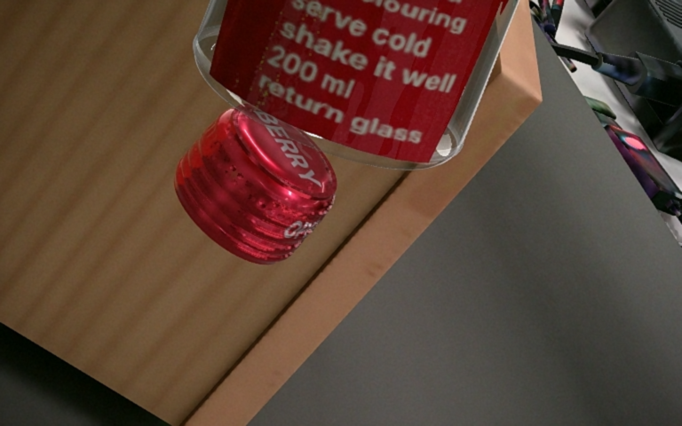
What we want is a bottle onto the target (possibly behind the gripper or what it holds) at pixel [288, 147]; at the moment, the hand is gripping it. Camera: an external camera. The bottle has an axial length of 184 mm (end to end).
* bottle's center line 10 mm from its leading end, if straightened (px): (353, 74)
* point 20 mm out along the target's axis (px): (352, 72)
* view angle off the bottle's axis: 73 deg
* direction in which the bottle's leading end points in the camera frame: [-0.36, 0.87, 0.33]

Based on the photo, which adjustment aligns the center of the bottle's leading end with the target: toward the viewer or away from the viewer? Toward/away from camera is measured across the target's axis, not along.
away

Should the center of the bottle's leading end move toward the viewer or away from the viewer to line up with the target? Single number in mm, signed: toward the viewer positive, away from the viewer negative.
-4
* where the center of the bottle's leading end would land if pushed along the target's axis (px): (284, 154)

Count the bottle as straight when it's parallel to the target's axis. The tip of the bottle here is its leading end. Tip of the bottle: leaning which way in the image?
Right

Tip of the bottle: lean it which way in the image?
Left
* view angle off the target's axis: 67 deg
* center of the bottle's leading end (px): (320, 112)

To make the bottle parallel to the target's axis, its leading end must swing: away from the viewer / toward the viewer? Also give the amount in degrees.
4 deg away

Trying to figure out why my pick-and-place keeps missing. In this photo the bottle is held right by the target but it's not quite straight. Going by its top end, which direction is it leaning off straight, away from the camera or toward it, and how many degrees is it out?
Away from the camera, 4°
